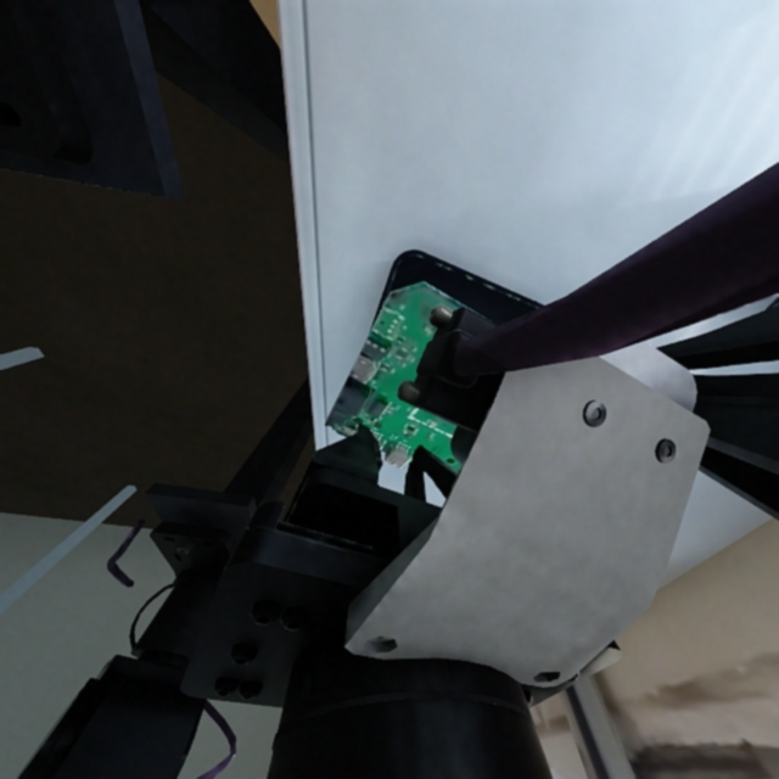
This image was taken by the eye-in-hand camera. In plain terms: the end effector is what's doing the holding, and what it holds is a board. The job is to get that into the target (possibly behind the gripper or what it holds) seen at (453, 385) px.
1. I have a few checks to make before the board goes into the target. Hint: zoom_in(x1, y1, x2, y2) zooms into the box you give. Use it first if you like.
zoom_in(190, 100, 630, 540)
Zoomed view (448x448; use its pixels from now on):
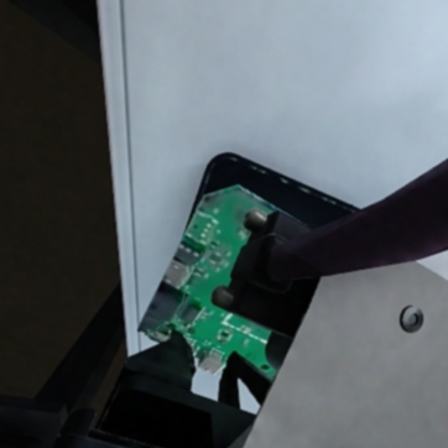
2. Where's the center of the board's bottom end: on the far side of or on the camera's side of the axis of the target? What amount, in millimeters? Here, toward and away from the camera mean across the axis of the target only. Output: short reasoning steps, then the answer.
Leading end at [252, 311], target at [267, 290]
Gap along the axis ≈ 10.6 mm
Pushed straight in, it lands at [250, 301]
Its miss has a component of 6.1 px away from the camera
Scale that way ≈ 1.46 px/mm
Offset = 6.1 / 1.46 = 4.2 mm
Answer: far side, 4.2 mm
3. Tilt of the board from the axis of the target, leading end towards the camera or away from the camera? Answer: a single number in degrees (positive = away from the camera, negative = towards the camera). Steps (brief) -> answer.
Leading end at [252, 311]
10 mm back along its center line: [253, 323]
If it were straight, that would be at [254, 322]
The difference has a component of 1.4 px away from the camera
At about 1.55 px/mm, that's 1.4 / 1.55 = 0.9 mm
Its tail end leans asin(0.9 / 10) = 5° that way, so its leading end points towards the camera
Answer: -5
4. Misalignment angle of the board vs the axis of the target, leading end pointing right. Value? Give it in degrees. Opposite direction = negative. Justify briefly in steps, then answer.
Leading end at [252, 311]
10 mm back along its center line: [253, 323]
If it were straight, that would be at [254, 322]
The difference has a component of 1.4 px left
At about 1.96 px/mm, that's 1.4 / 1.96 = 0.7 mm
Its tail end leans asin(0.7 / 10) = 4° that way, so its leading end points right
Answer: 4
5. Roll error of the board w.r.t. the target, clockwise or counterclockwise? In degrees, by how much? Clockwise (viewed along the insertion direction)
clockwise, 7 degrees
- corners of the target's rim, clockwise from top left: [215, 148], [419, 238], [299, 376], [153, 329]
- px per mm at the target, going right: 1.8
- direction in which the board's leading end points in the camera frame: [0.09, -0.60, 0.79]
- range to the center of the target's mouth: 14.4 cm
